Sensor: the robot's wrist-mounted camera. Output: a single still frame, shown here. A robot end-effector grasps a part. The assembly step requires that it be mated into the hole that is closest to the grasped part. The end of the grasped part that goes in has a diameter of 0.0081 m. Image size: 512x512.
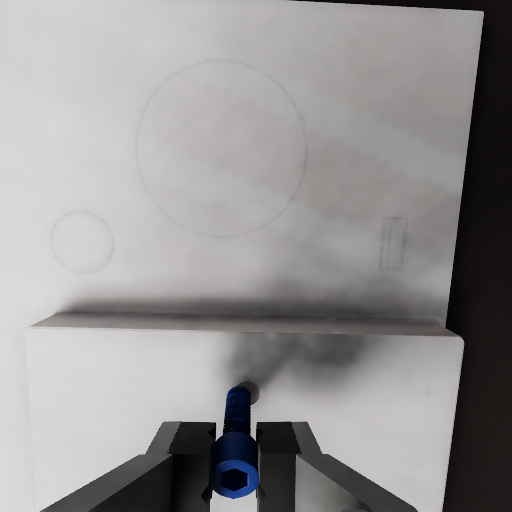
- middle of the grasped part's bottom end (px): (238, 394)
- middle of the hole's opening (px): (247, 393)
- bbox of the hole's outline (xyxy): [234, 381, 260, 405]
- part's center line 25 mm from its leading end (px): (234, 466)
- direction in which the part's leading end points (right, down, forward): [-0.02, -0.25, 0.97]
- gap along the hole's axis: 1 mm
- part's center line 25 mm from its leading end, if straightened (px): (234, 456)
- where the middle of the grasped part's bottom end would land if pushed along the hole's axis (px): (238, 393)
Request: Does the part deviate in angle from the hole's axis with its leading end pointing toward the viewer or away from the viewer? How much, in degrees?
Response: toward, 7°
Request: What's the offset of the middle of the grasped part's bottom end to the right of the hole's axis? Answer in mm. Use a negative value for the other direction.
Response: -3
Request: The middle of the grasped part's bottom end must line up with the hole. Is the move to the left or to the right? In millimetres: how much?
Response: right, 3 mm
